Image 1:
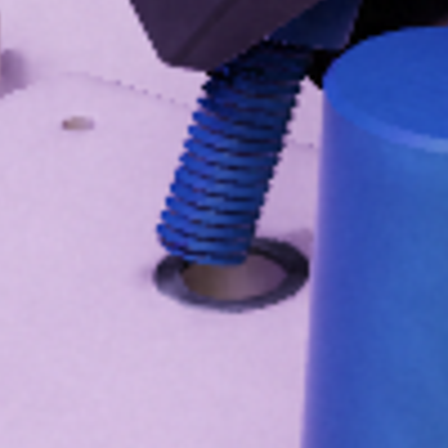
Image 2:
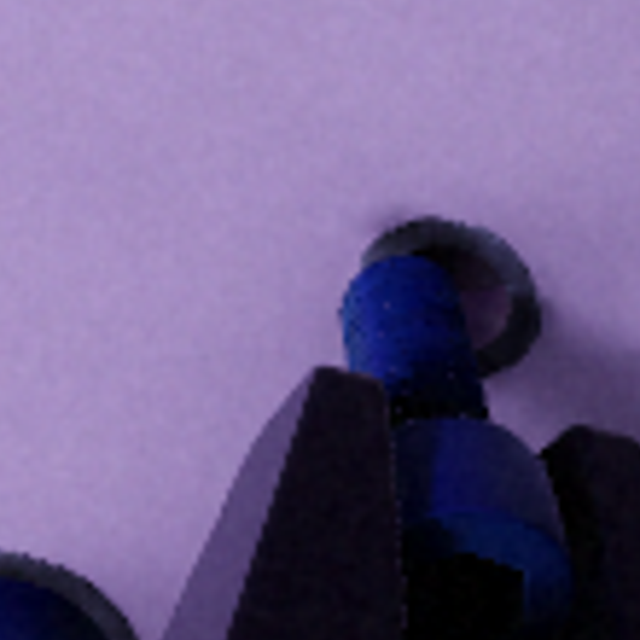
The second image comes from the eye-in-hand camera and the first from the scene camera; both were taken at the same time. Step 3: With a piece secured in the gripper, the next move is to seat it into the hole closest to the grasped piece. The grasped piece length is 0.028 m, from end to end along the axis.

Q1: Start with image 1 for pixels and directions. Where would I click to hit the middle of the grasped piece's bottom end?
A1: [200, 247]
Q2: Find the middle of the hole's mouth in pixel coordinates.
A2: [233, 272]
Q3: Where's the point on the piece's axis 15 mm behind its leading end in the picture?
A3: [254, 83]
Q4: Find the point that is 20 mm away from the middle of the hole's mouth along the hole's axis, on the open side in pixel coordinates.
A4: [243, 64]
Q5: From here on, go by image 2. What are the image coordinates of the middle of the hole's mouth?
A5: [445, 303]
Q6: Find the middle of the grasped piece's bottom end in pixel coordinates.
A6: [399, 301]
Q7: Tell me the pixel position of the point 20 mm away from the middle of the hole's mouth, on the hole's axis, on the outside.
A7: [390, 464]
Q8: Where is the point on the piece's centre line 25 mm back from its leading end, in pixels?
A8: [450, 561]
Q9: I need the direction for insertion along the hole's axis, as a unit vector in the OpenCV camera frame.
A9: [0.15, -0.36, 0.92]
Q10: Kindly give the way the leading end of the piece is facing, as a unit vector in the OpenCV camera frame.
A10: [-0.15, -0.46, 0.88]
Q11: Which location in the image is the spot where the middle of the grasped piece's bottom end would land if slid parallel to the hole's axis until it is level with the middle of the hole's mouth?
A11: [408, 279]
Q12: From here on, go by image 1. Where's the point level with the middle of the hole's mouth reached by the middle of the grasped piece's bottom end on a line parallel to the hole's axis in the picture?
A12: [199, 280]
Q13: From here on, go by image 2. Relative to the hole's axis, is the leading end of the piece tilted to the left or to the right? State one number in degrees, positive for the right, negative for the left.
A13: -18.1
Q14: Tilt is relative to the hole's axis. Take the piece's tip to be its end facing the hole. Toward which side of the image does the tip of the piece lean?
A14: Left
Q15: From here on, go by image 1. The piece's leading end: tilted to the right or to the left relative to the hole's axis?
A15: Left
